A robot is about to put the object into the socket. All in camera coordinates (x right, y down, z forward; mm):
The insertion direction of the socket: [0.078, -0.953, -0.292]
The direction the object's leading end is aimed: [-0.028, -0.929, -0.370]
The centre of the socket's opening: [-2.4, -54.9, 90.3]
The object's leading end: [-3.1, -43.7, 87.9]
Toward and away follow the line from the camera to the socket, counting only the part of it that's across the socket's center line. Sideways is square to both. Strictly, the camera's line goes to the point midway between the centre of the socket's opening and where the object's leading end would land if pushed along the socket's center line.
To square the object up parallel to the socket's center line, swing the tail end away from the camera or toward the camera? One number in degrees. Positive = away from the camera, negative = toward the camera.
-4
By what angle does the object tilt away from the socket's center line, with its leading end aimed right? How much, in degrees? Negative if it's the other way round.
-6
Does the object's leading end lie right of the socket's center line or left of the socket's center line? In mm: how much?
0 mm
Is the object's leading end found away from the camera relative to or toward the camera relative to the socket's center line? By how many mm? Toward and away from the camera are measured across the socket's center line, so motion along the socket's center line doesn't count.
toward, 6 mm
